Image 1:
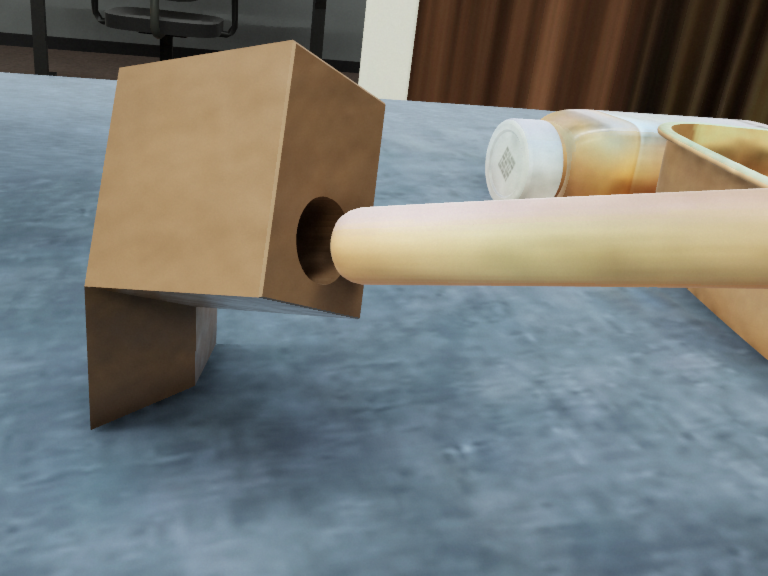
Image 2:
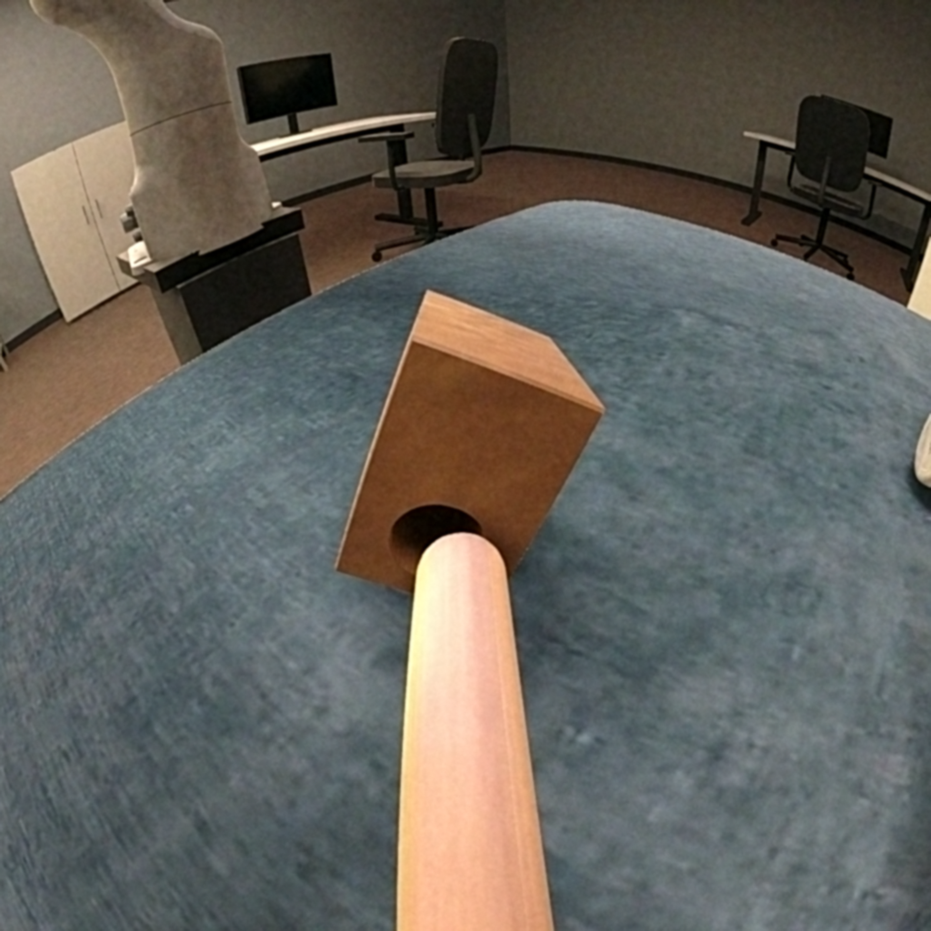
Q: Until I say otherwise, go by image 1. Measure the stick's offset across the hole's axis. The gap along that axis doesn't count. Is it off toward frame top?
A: No
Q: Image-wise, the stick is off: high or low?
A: Low
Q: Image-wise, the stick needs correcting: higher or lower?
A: Higher
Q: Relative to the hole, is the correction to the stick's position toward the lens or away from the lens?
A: Toward the lens
